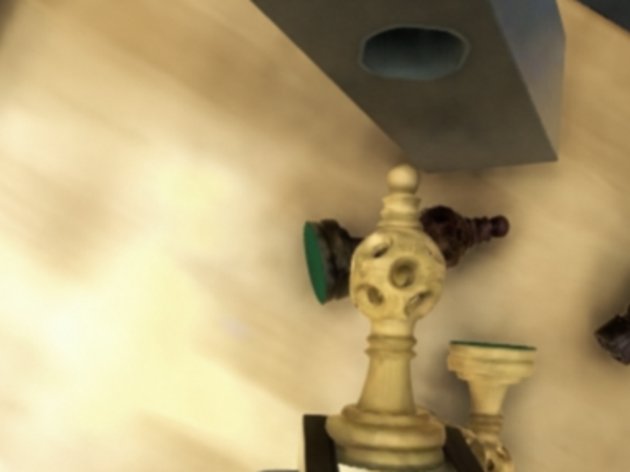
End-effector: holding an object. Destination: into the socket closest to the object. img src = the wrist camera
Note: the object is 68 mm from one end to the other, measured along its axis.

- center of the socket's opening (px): (412, 54)
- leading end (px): (404, 165)
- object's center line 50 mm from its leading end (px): (390, 382)
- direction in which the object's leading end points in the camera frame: [0.06, -1.00, -0.07]
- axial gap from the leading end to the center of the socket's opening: 25.5 mm
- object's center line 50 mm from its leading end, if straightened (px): (390, 383)
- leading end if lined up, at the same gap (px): (405, 165)
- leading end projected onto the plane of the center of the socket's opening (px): (412, 54)
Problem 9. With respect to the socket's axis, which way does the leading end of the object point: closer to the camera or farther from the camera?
closer
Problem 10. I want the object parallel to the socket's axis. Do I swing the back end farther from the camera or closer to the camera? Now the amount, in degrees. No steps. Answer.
closer, 5.1 degrees
